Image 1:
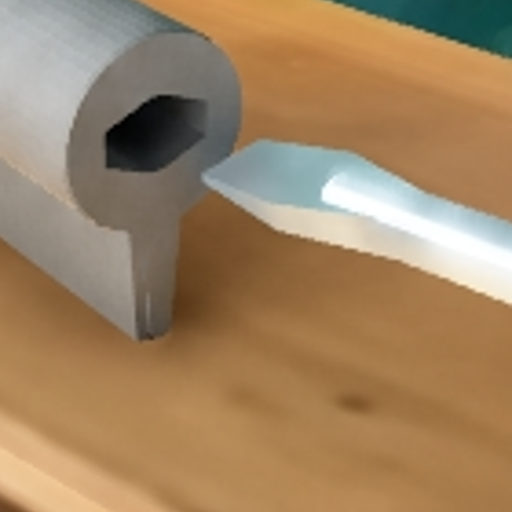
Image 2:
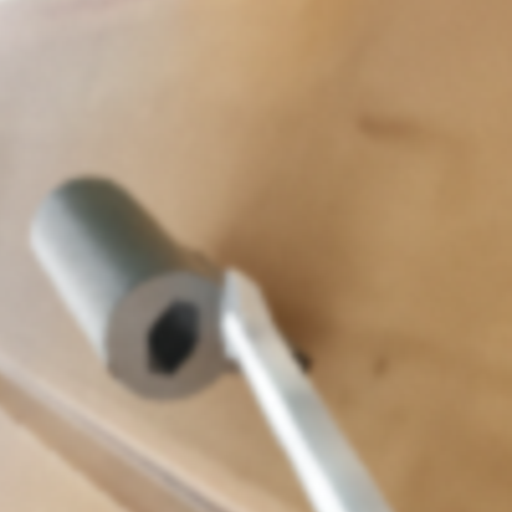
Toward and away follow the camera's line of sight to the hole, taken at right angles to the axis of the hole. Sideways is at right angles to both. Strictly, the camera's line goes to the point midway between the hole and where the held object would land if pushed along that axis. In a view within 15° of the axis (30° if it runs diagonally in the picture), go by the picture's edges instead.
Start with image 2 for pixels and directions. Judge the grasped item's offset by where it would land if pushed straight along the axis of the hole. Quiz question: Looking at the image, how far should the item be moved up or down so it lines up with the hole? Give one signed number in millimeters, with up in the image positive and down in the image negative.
-6.1 mm
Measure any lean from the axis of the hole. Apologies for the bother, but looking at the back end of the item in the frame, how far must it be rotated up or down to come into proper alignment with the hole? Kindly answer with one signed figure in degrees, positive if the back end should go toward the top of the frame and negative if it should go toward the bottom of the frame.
-3°
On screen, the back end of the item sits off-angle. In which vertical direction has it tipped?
Up
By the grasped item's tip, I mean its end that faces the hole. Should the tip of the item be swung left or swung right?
It should be swung left.
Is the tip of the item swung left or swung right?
It's swung right.
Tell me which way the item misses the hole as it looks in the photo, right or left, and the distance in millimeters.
Right, 7.6 millimeters
